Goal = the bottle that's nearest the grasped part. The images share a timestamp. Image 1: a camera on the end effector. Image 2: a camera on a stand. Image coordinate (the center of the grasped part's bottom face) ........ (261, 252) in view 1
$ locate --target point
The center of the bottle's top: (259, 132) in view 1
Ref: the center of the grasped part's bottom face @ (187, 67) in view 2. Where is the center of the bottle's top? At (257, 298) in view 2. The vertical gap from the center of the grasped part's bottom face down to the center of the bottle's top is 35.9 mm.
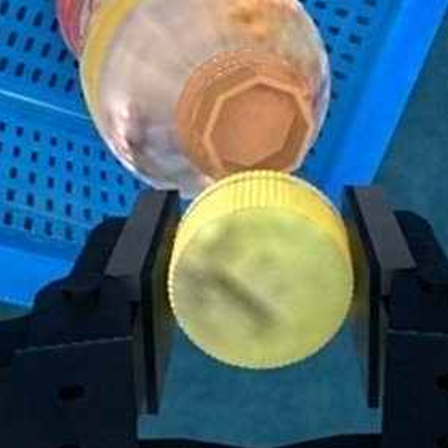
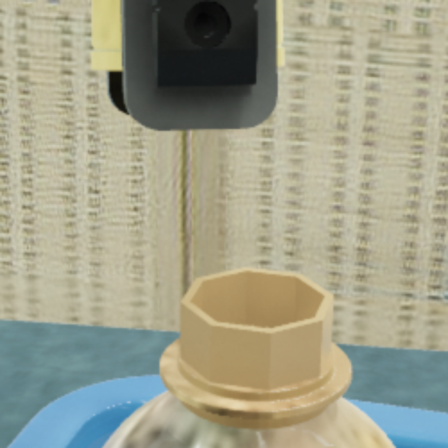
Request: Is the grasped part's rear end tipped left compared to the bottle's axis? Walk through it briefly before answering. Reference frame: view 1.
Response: Leading end at (261, 252)
10 mm back along its center line: (262, 278)
If it were straight, that would be at (278, 277)
The difference has a component of 15.8 px left
At about 5.93 px/mm, that's 15.8 / 5.93 = 2.7 mm
Its rear end leans asin(2.7 / 10) = 16° that way, so its leading end points right
Answer: Yes

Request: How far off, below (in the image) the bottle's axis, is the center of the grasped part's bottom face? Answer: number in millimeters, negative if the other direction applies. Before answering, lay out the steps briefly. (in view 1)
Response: Leading end at (261, 252), bottle at (259, 132)
Gap along the axis ≈ 35.9 mm
Pushed straight on, it lands at (215, 184)
Its miss has a component of 47.5 px down in the image
Scale that way ≈ 4.44 px/mm
Offset = 47.5 / 4.44 = 10.7 mm
Answer: 10.7
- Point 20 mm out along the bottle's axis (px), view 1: (287, 161)
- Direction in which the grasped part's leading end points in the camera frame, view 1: [-0.03, -0.23, 0.97]
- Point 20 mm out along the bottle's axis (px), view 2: (261, 182)
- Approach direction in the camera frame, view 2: [-0.02, 0.91, 0.42]
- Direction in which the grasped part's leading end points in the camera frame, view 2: [0.02, 0.99, 0.17]
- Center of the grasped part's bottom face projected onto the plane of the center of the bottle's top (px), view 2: (185, 275)

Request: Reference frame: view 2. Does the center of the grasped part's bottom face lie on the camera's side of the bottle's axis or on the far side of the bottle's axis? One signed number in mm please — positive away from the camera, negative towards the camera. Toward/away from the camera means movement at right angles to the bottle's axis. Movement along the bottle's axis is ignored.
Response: 8.3

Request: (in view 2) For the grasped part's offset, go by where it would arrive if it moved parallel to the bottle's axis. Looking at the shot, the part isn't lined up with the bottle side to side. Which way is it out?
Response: Left

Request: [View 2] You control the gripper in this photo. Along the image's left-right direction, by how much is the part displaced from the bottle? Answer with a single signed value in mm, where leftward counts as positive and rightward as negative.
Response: +11.9 mm

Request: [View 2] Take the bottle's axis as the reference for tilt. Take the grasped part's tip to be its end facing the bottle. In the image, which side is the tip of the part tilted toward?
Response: Right
